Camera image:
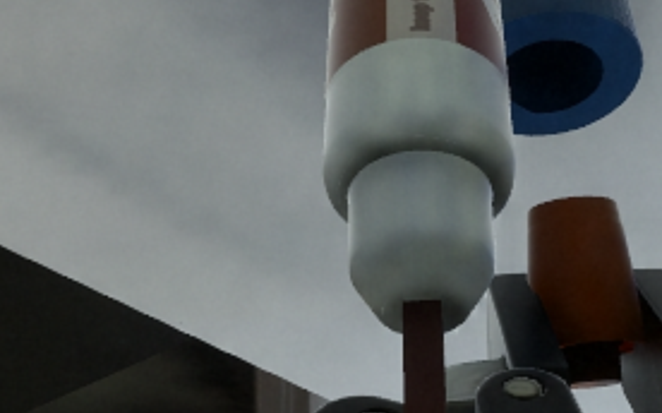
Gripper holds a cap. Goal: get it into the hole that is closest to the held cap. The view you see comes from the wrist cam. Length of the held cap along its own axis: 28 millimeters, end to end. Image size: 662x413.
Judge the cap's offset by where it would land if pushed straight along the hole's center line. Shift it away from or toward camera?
Toward

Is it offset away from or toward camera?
Away

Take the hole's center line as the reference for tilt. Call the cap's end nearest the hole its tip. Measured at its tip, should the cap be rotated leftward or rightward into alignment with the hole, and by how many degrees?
Leftward, 2.7°

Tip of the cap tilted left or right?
Right

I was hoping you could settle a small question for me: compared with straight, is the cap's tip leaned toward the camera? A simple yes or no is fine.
Yes

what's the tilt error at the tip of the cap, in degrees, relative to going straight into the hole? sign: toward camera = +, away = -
+17.5°

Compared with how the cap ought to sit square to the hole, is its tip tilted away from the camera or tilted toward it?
Toward it
